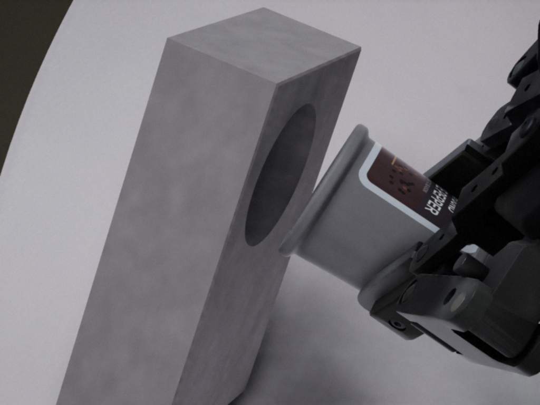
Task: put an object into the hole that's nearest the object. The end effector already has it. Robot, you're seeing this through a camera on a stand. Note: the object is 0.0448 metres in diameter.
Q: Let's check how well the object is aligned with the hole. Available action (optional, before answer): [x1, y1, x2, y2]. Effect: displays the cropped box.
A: [210, 70, 480, 340]
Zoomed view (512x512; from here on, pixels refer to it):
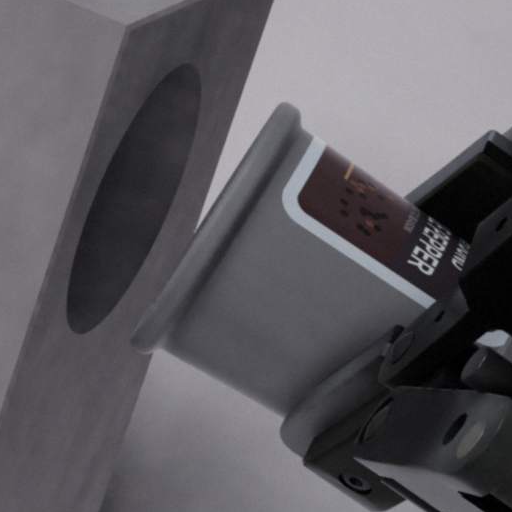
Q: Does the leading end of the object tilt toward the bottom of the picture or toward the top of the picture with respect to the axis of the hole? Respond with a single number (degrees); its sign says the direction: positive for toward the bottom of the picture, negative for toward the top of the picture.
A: -9.9
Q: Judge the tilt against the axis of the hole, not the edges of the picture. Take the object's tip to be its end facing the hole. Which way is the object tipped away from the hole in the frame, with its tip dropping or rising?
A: rising
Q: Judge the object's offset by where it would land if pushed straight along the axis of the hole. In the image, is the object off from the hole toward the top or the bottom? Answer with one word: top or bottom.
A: top
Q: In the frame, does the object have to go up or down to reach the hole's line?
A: It has to go down in the frame.
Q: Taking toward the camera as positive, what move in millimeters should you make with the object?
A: -2.8 mm
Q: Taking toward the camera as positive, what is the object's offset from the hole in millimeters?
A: 2.8 mm
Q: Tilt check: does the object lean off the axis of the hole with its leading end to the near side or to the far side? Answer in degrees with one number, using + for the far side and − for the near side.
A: -14.6
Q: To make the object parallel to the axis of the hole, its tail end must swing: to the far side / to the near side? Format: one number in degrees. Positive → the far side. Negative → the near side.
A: -14.6
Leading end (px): [202, 219]
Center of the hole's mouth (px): [135, 199]
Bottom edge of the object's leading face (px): [123, 340]
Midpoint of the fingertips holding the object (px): [377, 354]
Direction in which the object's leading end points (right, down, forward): [-0.84, -0.55, 0.00]
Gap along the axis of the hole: 11.9 mm
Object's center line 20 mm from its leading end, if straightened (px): [319, 270]
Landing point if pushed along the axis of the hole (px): [134, 190]
